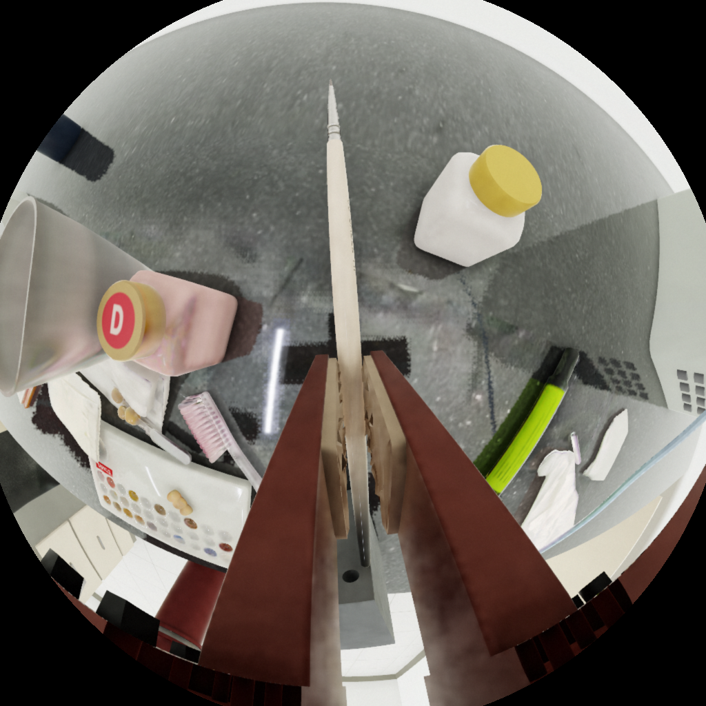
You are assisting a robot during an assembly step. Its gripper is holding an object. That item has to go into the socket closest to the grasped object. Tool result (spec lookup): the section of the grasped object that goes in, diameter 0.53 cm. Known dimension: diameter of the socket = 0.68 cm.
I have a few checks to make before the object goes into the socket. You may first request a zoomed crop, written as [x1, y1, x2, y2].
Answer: [330, 510, 430, 610]
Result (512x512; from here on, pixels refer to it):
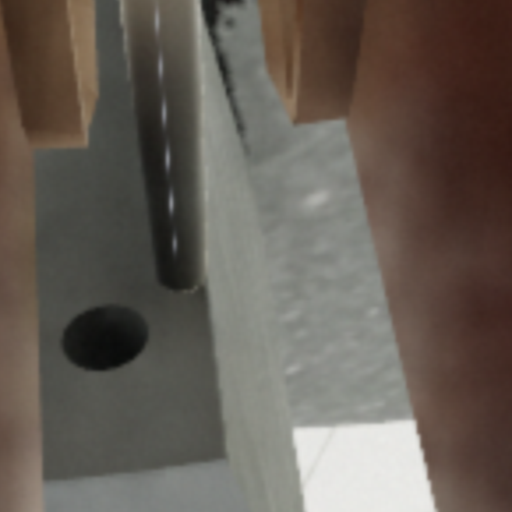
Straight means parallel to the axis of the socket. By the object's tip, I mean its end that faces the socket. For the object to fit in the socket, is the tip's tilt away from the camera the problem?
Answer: Yes
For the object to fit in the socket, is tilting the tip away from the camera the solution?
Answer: No
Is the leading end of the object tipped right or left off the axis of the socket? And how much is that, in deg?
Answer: Left, 9°
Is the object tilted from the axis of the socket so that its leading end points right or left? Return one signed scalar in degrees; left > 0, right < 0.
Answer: +9
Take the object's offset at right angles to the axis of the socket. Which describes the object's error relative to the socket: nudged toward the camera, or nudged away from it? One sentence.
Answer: It's nudged away from the camera.
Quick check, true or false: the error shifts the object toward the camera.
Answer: False
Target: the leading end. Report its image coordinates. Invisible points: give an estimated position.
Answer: (182, 282)
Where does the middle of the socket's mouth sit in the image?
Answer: (104, 337)
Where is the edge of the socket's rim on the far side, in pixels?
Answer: (93, 307)
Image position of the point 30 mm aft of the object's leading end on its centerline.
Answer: (161, 20)
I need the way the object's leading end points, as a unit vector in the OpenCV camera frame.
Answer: [0.07, 0.99, 0.10]
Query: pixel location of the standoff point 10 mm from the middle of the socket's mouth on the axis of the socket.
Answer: (72, 268)
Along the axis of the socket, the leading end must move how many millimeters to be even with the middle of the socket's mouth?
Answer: 2 mm
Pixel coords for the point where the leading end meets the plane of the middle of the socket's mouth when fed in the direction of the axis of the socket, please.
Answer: (188, 297)
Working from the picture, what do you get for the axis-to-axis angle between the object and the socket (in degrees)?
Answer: 9°
